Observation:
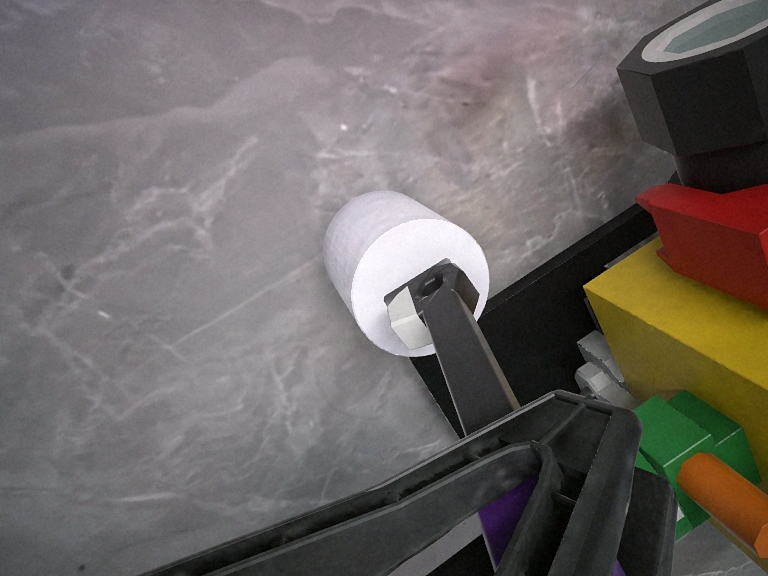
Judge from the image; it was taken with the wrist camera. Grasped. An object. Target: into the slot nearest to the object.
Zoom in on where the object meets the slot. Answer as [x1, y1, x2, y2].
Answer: [290, 120, 650, 480]
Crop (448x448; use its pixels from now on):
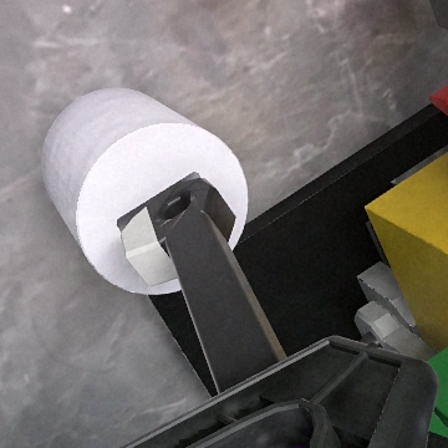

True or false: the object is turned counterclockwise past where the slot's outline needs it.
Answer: True

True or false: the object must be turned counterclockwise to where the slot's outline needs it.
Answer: False

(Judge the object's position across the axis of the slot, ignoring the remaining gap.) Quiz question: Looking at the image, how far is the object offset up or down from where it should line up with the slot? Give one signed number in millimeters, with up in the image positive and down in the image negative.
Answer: +6 mm

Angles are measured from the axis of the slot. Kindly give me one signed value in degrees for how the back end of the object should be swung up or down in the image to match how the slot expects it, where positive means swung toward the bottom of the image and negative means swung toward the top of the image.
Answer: -5°

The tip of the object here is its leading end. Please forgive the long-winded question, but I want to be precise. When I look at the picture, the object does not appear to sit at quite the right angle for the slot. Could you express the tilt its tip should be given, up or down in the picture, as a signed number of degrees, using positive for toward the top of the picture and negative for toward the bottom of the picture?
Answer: -5°

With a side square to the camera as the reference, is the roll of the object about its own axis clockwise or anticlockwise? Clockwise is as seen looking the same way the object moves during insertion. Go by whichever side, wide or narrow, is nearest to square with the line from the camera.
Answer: Anticlockwise
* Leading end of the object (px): (171, 210)
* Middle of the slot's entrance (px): (165, 212)
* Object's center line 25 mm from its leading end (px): (193, 264)
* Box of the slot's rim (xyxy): [114, 169, 215, 255]
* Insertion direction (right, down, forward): [-0.26, -0.31, 0.91]
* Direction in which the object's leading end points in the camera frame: [-0.10, -0.41, 0.91]
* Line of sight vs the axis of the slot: 27°
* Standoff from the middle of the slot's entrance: 17 mm
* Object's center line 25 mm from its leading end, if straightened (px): (214, 252)
